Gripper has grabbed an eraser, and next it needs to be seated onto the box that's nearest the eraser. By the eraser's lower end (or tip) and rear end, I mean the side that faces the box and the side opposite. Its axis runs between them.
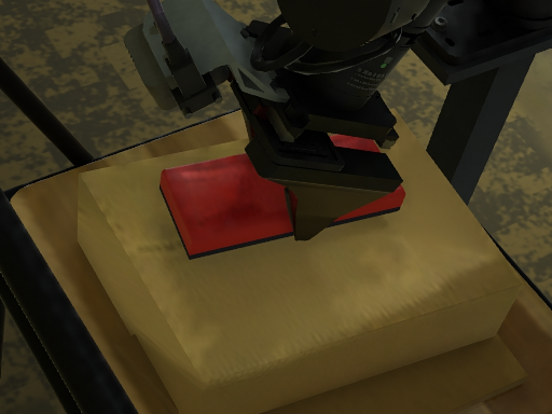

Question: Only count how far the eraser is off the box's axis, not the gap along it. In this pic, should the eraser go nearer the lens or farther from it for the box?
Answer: Nearer
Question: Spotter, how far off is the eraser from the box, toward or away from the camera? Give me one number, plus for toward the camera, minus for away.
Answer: -7.3 mm
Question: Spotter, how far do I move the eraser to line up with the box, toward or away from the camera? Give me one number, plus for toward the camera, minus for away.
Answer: +7.3 mm
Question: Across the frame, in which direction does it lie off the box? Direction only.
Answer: left
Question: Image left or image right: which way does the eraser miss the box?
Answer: Image left
